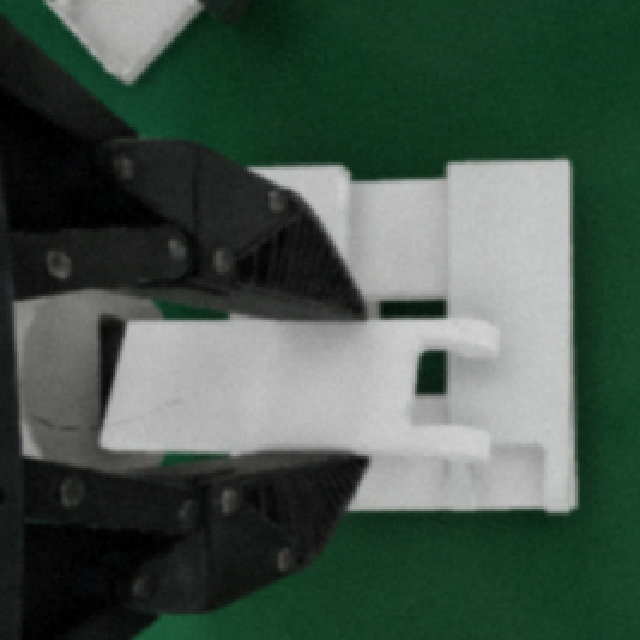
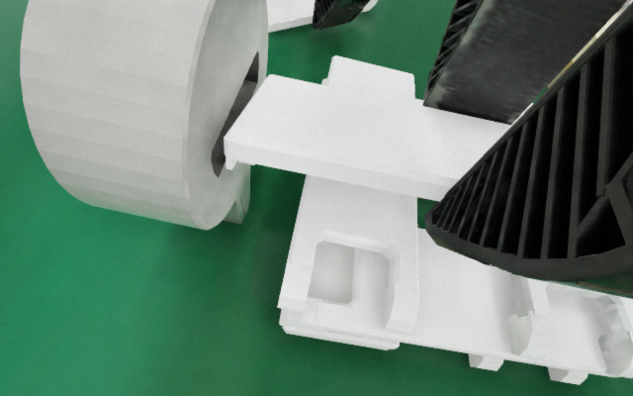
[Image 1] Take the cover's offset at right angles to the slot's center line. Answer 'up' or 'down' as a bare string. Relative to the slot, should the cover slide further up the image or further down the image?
up
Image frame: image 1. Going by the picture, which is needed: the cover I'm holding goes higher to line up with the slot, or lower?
higher
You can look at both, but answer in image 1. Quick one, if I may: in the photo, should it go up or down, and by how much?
Up, 0.9 mm
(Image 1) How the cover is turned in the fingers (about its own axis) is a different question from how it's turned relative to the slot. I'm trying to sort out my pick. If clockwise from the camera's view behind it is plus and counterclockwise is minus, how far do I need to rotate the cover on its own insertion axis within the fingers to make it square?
-19.6°
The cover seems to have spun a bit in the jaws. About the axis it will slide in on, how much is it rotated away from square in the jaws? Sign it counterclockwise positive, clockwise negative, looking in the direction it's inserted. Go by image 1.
-19.6°
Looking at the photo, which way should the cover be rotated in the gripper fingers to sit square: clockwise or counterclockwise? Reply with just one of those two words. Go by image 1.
counterclockwise
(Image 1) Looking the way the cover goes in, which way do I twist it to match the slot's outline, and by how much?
Counterclockwise, 18.0°
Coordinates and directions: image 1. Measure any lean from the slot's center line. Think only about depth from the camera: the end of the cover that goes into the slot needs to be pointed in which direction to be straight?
Toward the camera
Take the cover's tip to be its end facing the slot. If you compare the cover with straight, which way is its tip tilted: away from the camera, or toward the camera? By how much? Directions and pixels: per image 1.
Away from the camera, 1.9 degrees
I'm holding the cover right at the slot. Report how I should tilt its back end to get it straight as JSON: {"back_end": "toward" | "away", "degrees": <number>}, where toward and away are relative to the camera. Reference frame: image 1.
{"back_end": "away", "degrees": 1.9}
